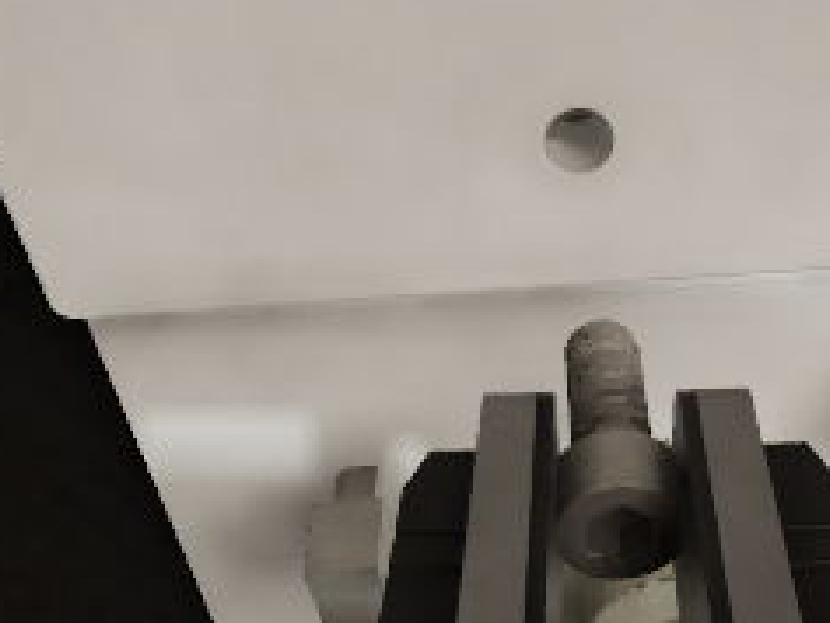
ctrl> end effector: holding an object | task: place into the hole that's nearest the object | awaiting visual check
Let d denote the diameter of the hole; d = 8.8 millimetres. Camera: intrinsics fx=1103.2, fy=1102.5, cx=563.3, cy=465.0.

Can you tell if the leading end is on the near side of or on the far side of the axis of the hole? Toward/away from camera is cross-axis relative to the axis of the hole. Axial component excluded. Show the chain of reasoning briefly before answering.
Leading end at (601, 349), hole at (578, 142)
Gap along the axis ≈ 34.5 mm
Pushed straight in, it lands at (580, 188)
Its miss has a component of 45.4 px to the far side
Scale that way ≈ 6.88 px/mm
Offset = 45.4 / 6.88 = 6.6 mm
Final answer: Far side

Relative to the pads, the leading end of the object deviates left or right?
Left

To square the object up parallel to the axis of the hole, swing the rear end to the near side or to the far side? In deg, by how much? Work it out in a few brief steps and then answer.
If it were straight, the object would be seen about 39° from end-on
It's seen about 38° from end-on
Its rear end leans 39 - 38 = 1° to the near side, so its leading end points to the far side
Final answer: 1° to the far side

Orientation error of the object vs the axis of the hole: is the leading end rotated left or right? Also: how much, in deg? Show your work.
Leading end at (601, 349)
20 mm back along its center line: (615, 474)
If it were straight, that would be at (618, 477)
The difference has a component of 3.3 px left
At about 10.24 px/mm, that's 3.3 / 10.24 = 0.3 mm
Its rear end leans asin(0.3 / 20) = 1° that way, so its leading end points right
Final answer: 1° right
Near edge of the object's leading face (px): (597, 319)
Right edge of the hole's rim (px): (613, 137)
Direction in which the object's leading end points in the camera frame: [-0.04, -0.69, 0.73]
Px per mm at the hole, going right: 7.8
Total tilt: 2°
